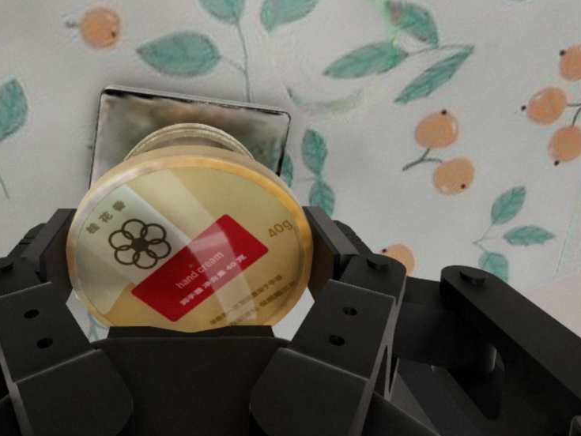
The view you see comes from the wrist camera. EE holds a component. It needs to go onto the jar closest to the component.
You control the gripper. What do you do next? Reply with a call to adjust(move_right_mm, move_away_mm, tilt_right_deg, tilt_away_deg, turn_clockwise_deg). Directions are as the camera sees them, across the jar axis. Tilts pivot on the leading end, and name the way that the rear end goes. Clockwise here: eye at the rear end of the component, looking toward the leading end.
adjust(0.7, 9.1, 1, -15, 0)
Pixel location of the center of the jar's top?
(189, 207)
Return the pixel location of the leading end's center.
(189, 250)
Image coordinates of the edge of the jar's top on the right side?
(267, 204)
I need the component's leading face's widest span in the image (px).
238
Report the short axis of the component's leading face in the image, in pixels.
190
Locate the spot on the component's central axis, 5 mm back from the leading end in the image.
(189, 261)
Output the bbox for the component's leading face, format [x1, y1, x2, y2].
[71, 144, 308, 334]
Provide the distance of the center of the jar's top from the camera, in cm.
20.4 cm
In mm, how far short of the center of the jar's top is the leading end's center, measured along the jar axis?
63.7 mm
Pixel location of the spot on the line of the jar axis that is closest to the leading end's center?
(192, 277)
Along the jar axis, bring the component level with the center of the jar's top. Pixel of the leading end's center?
(187, 188)
